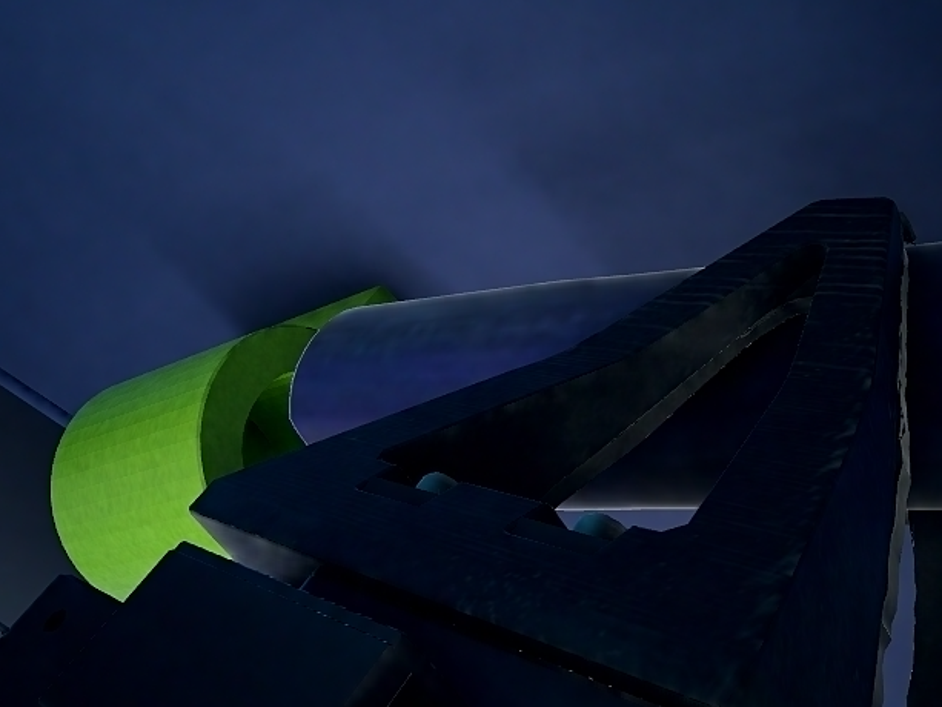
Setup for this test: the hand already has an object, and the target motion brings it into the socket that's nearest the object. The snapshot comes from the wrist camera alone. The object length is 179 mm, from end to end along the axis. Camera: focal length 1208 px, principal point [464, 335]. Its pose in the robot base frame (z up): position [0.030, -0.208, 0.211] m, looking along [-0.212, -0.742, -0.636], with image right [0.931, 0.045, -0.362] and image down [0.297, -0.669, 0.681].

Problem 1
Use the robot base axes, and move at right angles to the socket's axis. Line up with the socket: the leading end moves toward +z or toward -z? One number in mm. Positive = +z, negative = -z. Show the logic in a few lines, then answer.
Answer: Move toward the bottom of the picture ≈ 6.1 mm, along [0.54, -0.60, 0.59]
Move further from the camera ≈ 20.3 mm, along [0.40, -0.44, -0.81]
z: 6.1 × 0.59 + 20.3 × -0.81 = -12.8 mm
=> -12.8
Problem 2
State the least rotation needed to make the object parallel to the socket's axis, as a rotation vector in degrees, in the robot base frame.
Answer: [-4, 4, 7]
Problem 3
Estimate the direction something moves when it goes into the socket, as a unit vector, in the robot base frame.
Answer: [-0.74, -0.67, 0.00]
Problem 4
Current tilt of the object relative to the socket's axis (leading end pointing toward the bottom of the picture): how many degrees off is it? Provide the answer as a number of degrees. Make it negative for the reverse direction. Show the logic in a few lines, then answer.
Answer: Leading end at [360, 406]
50 mm back along its center line: [600, 393]
If it were straight, that would be at [588, 340]
The difference has a component of 54.2 px toward the bottom of the picture
At about 6.87 px/mm, that's 54.2 / 6.87 = 7.9 mm
Its back end leans asin(7.9 / 50) = 9° that way, so its leading end points toward the top of the picture
=> -9
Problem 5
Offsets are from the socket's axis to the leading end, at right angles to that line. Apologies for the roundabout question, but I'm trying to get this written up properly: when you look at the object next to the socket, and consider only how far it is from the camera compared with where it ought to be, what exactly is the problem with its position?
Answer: It's too close to the camera
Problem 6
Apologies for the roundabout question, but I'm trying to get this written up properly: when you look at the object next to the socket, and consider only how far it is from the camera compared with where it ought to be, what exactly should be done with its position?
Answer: Move it farther from the camera
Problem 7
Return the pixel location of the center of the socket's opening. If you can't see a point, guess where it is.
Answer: [310, 453]
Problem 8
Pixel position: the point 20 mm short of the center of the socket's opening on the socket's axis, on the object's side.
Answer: [375, 436]
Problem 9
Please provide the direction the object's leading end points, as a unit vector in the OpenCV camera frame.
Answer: [-0.75, 0.07, 0.65]
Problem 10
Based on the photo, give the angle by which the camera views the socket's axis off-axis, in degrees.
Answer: 41°
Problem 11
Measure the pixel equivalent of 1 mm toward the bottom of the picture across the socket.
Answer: 4.8
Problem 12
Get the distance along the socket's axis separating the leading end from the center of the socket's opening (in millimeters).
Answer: 39.8 mm
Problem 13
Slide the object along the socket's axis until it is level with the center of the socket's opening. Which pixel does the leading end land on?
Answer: [225, 444]
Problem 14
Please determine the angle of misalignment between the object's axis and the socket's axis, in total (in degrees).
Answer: 9°
